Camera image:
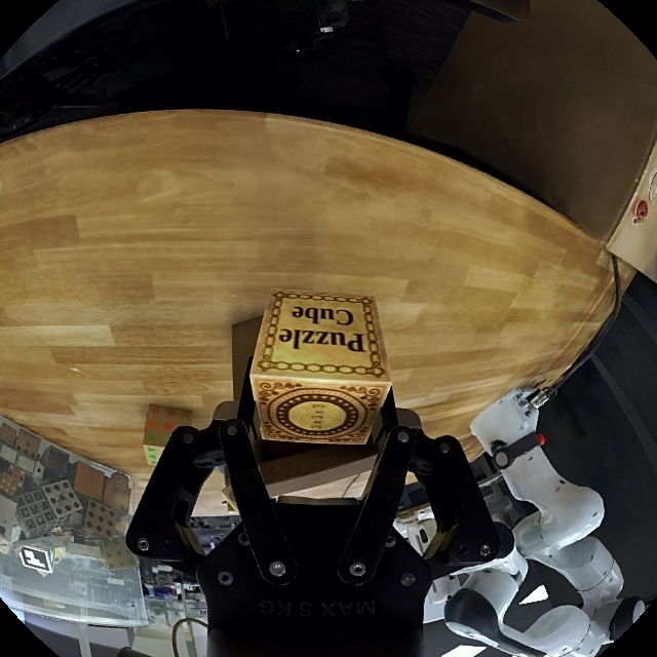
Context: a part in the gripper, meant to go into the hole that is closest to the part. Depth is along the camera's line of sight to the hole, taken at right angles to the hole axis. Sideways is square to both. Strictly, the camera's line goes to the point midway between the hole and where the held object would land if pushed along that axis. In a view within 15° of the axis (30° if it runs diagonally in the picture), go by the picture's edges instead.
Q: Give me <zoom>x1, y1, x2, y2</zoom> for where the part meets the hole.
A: <zoom>190, 270, 440, 520</zoom>
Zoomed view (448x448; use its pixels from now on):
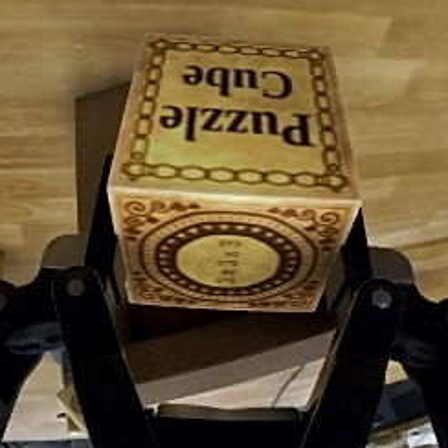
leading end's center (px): (224, 230)
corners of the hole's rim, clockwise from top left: (102, 203), (244, 161), (289, 300), (118, 347)
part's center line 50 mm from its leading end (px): (235, 126)
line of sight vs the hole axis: 33 degrees
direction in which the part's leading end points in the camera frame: [-0.09, 0.74, 0.67]
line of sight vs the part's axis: 34 degrees
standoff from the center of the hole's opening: 11 mm
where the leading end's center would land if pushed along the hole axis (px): (231, 246)
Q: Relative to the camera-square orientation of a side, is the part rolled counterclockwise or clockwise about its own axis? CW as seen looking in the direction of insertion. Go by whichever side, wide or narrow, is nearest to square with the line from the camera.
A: counterclockwise
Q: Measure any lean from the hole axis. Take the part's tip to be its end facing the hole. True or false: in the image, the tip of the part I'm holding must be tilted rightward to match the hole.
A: True
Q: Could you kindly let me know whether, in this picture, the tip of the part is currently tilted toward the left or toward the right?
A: The tip is tilted toward the left.
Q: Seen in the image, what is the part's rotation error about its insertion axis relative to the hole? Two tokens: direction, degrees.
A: clockwise 14
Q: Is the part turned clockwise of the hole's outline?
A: Yes.
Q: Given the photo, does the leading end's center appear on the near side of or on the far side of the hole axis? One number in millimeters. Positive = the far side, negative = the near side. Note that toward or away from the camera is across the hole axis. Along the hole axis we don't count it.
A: -8
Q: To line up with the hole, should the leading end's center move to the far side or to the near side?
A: far side
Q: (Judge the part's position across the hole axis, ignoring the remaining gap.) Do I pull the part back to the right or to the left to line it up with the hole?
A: left
